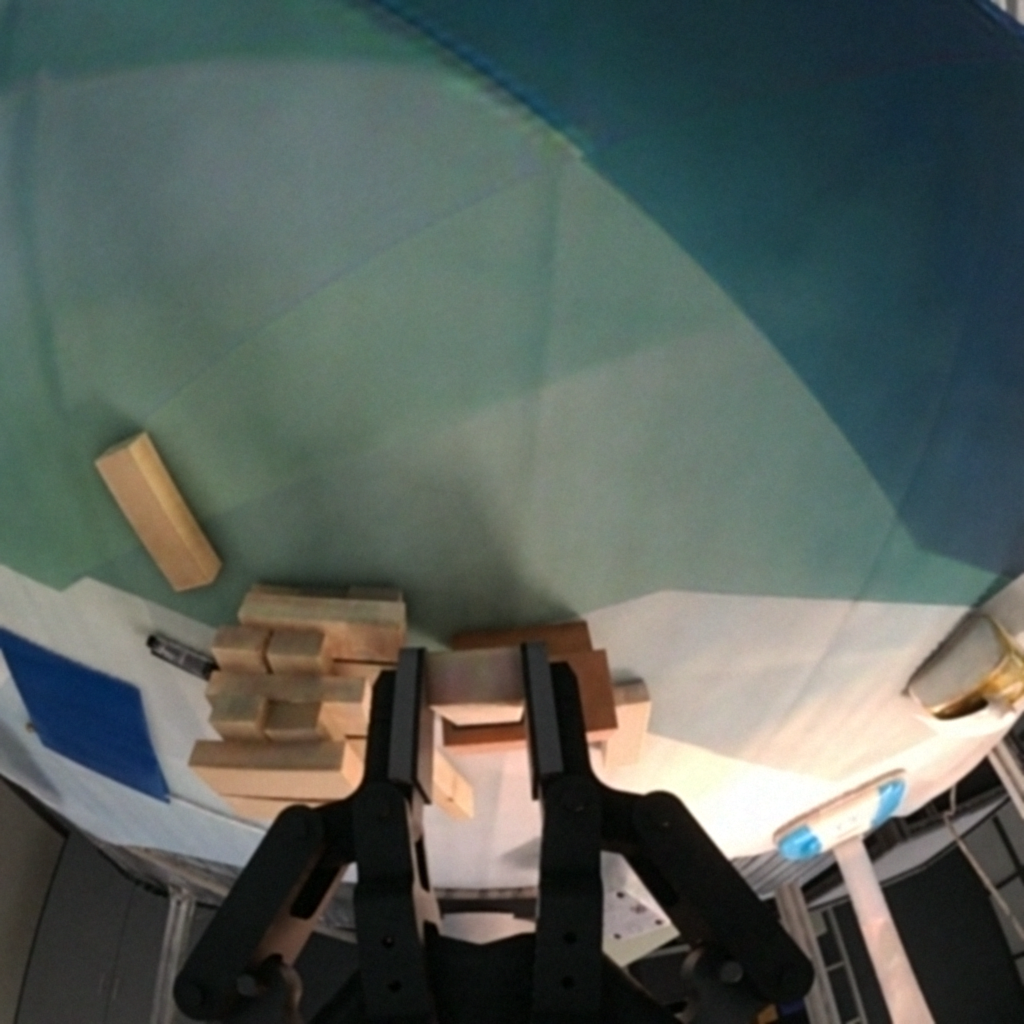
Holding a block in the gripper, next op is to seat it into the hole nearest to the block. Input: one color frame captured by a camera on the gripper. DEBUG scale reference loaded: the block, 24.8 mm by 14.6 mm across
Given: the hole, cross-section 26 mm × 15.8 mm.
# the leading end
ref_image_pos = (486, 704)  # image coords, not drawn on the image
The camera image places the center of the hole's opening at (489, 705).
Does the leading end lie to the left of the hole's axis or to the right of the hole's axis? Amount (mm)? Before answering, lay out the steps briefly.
Leading end at (486, 704), hole at (489, 705)
Gap along the axis ≈ 2.7 mm
Pushed straight in, it lands at (487, 706)
Its miss has a component of 1.8 px left
Scale that way ≈ 2.53 px/mm
Offset = 1.8 / 2.53 = 0.7 mm
Answer: Left, 0.7 mm
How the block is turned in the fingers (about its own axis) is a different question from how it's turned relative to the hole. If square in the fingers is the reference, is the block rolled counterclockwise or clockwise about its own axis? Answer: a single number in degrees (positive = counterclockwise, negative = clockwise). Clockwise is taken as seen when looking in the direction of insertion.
1
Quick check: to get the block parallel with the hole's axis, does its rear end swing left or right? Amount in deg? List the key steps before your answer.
Leading end at (486, 704)
50 mm back along its center line: (479, 688)
If it were straight, that would be at (472, 673)
The difference has a component of 7.8 px right
At about 3.31 px/mm, that's 7.8 / 3.31 = 2.4 mm
Its rear end leans asin(2.4 / 50) = 3° that way, so its leading end points left
Answer: Left, 3°
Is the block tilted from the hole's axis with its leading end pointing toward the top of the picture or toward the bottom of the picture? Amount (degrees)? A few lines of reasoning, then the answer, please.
Leading end at (486, 704)
50 mm back along its center line: (479, 688)
If it were straight, that would be at (472, 673)
The difference has a component of 15.2 px toward the bottom of the picture
At about 3.19 px/mm, that's 15.2 / 3.19 = 4.8 mm
Its rear end leans asin(4.8 / 50) = 6° that way, so its leading end points toward the top of the picture
Answer: Up, 6°
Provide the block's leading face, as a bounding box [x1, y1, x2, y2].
[454, 684, 520, 725]
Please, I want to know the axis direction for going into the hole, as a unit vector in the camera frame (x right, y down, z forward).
[0.05, 0.53, 0.85]
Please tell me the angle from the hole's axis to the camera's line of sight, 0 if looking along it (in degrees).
12°
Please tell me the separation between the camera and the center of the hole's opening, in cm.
21.4 cm
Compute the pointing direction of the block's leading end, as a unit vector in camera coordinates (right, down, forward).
[0.00, 0.44, 0.90]
